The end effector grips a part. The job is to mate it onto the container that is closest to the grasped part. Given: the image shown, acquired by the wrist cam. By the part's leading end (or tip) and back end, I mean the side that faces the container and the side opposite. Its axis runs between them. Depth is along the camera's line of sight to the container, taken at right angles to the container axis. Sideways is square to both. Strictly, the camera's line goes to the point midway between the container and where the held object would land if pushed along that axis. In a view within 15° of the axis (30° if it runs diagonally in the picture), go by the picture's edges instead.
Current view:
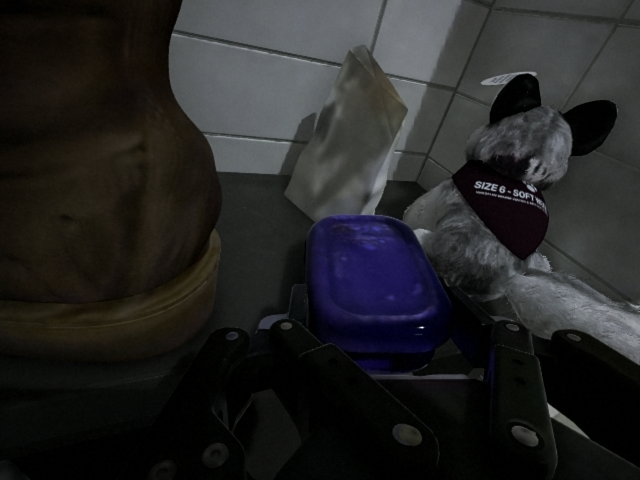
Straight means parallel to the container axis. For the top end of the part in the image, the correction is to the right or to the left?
right
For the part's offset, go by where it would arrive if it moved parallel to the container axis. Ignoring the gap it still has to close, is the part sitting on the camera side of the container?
Yes
